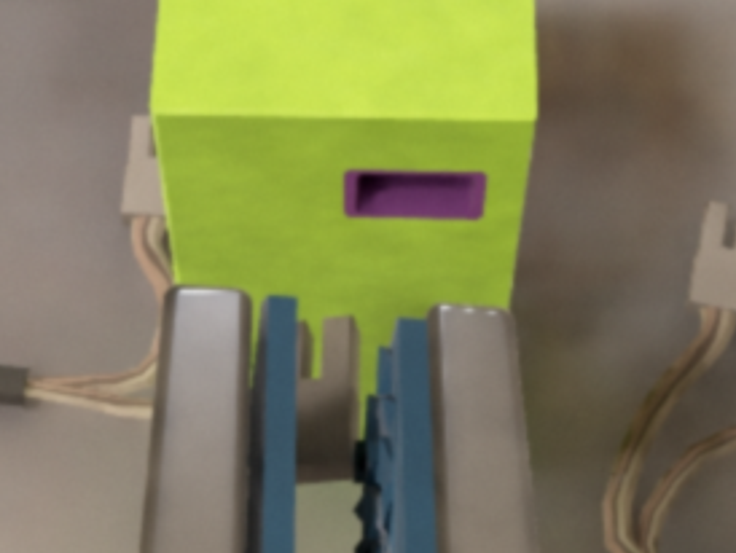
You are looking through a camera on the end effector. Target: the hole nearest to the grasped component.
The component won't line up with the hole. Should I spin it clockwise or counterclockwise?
Spin it 14° clockwise.

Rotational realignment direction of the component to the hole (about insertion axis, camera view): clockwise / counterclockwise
clockwise

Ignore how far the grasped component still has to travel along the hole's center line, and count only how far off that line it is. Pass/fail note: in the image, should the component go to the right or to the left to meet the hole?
To the right

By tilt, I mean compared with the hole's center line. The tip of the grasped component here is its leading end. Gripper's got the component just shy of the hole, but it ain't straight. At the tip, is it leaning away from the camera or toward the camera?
Away

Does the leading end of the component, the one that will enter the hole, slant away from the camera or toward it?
away

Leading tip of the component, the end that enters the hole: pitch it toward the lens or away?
Toward the lens

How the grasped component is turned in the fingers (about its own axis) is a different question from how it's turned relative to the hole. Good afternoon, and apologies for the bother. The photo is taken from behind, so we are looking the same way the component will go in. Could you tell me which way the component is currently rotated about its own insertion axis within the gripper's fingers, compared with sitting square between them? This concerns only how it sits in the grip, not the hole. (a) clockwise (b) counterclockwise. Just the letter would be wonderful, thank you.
b
